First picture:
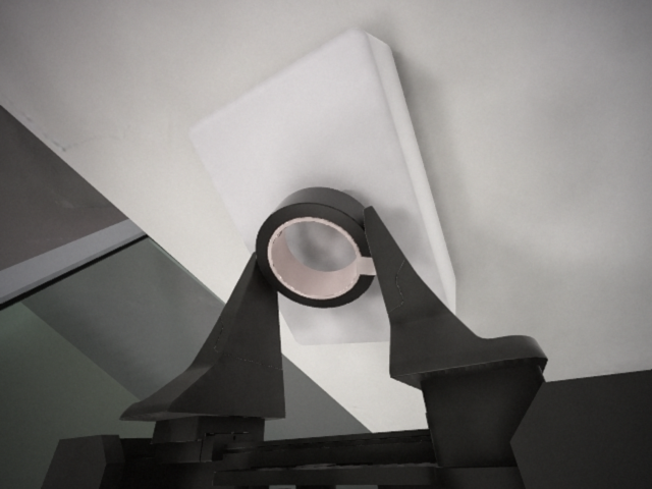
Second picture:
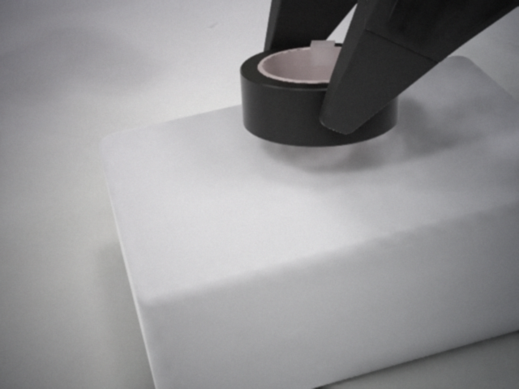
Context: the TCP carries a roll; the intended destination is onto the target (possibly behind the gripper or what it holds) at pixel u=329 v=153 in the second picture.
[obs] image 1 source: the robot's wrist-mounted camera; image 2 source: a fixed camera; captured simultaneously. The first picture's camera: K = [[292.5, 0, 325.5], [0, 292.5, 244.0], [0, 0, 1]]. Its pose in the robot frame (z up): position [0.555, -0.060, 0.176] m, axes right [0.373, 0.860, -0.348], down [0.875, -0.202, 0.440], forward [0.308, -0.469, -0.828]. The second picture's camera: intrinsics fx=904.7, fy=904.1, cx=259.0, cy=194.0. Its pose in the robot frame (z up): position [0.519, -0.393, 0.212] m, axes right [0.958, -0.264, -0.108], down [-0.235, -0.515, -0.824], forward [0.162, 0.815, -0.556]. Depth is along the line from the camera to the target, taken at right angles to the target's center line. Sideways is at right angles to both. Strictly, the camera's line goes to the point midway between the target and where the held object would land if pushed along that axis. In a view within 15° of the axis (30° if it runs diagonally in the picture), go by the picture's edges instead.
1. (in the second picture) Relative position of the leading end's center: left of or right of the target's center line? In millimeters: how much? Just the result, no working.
Left, 2.4 mm

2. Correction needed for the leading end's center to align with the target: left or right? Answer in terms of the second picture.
Right

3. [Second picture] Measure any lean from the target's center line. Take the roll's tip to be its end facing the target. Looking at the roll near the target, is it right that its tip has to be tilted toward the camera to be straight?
No

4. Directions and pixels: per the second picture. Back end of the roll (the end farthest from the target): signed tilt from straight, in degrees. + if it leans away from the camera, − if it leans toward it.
9°

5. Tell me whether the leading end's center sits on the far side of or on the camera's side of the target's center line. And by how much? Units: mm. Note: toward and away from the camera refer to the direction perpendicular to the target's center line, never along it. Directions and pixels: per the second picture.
Far side, 6.6 mm

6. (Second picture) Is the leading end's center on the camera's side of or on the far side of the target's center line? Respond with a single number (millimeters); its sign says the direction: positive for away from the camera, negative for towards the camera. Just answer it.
+6.6

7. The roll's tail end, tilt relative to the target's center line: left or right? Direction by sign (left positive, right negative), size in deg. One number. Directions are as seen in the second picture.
-3

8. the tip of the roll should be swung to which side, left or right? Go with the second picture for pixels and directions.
right
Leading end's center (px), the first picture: (322, 239)
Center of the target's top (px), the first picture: (318, 234)
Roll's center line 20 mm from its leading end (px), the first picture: (313, 261)
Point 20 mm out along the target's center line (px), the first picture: (303, 252)
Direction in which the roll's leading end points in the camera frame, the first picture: [0.19, -0.49, 0.85]
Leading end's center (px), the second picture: (320, 119)
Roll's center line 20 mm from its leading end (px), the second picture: (319, 63)
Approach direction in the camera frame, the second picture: [0.11, 0.82, 0.56]
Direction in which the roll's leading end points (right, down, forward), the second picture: [0.05, 0.91, 0.42]
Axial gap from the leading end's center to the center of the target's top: 10.2 mm
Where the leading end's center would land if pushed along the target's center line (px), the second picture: (322, 144)
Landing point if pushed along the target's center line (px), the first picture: (329, 231)

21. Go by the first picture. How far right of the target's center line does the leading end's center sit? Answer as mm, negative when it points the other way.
+3.2

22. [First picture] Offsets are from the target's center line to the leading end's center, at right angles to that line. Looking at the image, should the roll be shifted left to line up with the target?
Yes
